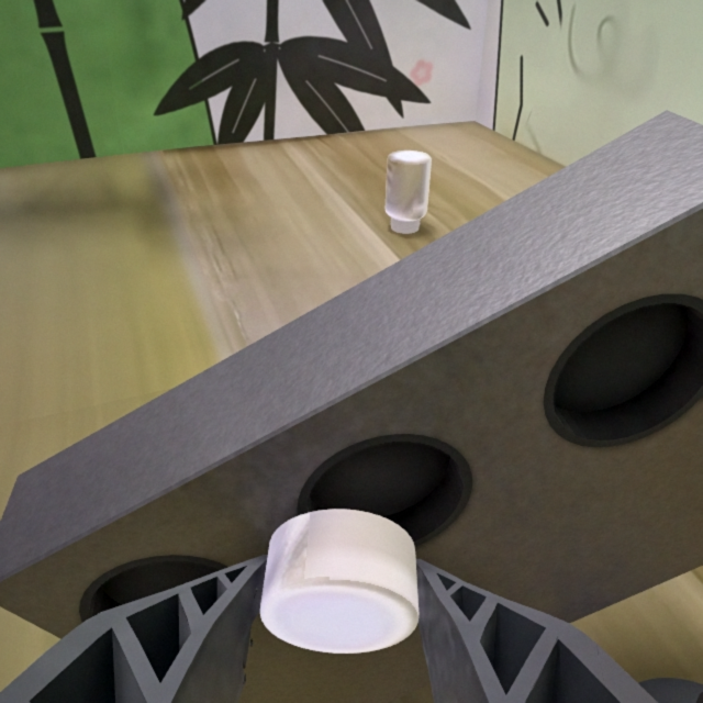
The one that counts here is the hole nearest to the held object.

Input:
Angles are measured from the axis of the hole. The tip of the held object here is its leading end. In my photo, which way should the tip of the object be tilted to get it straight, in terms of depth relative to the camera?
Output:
Away from the camera
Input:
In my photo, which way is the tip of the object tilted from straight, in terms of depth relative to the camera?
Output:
Toward the camera
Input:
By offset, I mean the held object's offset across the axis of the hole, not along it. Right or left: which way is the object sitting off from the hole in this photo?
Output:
left
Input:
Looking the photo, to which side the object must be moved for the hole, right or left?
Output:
Right
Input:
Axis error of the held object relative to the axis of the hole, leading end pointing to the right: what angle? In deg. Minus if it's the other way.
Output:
+12.0
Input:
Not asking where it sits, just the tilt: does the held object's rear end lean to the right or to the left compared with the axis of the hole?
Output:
left
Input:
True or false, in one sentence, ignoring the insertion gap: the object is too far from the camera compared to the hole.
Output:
True, it is too far from the camera.
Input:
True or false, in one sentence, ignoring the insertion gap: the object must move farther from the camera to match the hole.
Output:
False, it must not move farther from the camera.
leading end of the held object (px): [342, 548]
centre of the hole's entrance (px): [386, 500]
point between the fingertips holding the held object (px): [341, 568]
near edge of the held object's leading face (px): [329, 506]
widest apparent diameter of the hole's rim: 159 px
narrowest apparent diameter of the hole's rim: 104 px
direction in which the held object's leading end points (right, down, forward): [0.03, -0.66, 0.75]
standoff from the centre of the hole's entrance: 5 mm
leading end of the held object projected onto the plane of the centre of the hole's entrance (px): [338, 526]
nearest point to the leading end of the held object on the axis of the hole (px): [392, 521]
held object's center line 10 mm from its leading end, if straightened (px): [351, 595]
